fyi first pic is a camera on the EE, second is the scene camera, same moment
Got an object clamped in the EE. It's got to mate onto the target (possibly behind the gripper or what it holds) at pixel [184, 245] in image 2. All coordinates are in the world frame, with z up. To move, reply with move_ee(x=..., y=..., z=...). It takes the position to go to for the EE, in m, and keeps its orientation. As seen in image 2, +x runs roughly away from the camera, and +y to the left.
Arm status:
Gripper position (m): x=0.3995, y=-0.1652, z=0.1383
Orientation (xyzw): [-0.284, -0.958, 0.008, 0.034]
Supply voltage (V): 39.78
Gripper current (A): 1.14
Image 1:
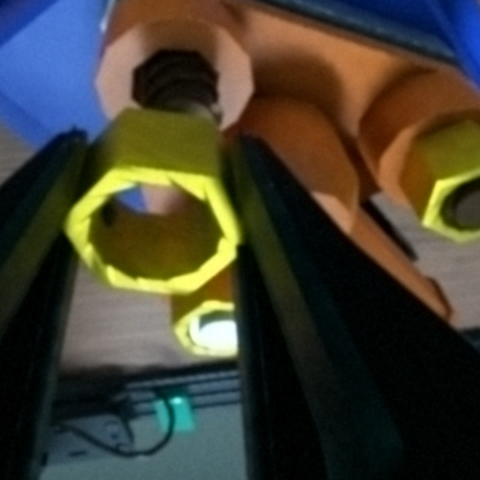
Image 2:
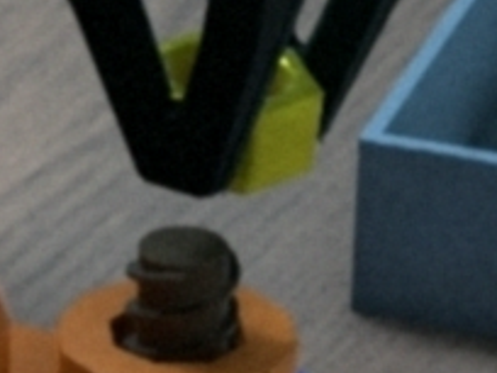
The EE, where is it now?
x=0.3995, y=-0.1652, z=0.1383
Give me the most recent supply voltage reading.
39.78 V
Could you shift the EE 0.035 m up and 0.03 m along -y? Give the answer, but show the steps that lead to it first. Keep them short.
Now at x=0.3995, y=-0.1652, z=0.1383
Move by x=0.0000, y=-0.0300, z=0.0350
x: 0.3995 + 0.0000 = 0.3995
y: -0.1652 - 0.0300 = -0.1952
z: 0.1383 + 0.0350 = 0.1733
So: move_ee(x=0.3995, y=-0.1952, z=0.1733)
